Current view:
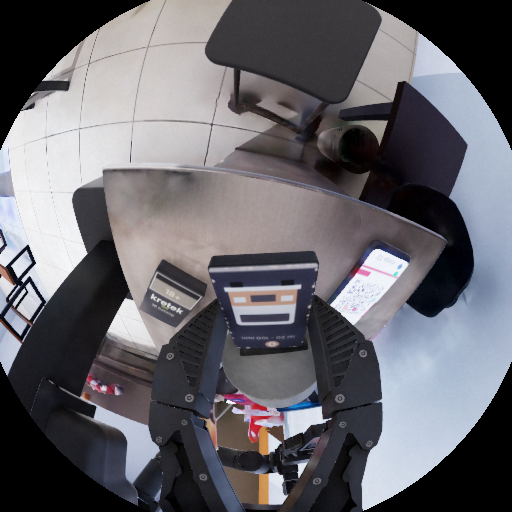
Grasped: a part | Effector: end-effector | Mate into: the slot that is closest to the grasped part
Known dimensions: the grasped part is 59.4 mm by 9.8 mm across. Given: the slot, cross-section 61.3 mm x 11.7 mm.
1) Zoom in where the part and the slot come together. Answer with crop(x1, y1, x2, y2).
crop(210, 230, 380, 400)
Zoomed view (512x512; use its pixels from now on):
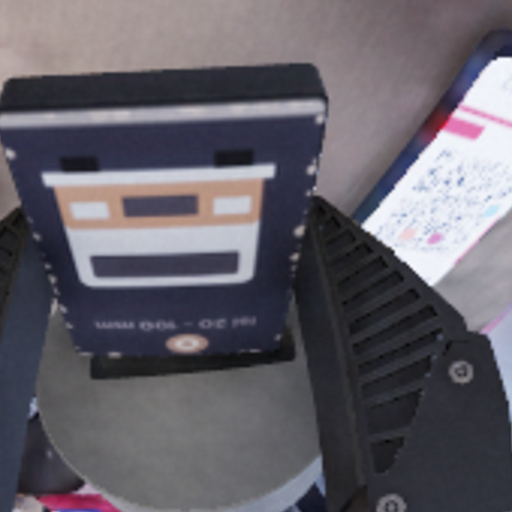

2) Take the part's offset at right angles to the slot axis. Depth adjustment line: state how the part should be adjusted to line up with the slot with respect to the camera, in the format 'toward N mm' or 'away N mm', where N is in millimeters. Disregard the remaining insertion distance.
toward 4 mm

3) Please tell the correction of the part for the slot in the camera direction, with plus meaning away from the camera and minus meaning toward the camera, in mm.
-4 mm
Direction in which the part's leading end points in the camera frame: [0.09, 0.80, 0.60]
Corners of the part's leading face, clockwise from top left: x=80, y=329, x=275, y=323, x=279, y=352, x=77, y=357
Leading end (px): x=177, y=342
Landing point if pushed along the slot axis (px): x=179, y=348
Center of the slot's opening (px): x=191, y=355
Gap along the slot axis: 4 mm
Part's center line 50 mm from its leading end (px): x=170, y=244

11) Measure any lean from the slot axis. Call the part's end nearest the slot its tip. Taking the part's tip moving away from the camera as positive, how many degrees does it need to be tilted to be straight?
-2°

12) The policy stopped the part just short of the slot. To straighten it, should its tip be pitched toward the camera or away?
Its tip should be pitched toward the camera.
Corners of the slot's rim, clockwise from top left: x=91, y=346, x=291, y=326, x=297, y=360, x=89, y=379

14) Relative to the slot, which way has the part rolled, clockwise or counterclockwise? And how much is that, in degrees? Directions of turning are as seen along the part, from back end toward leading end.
Clockwise, 1°
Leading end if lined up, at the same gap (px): x=189, y=350

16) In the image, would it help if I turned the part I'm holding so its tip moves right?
Yes

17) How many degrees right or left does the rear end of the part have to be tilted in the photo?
5° left.
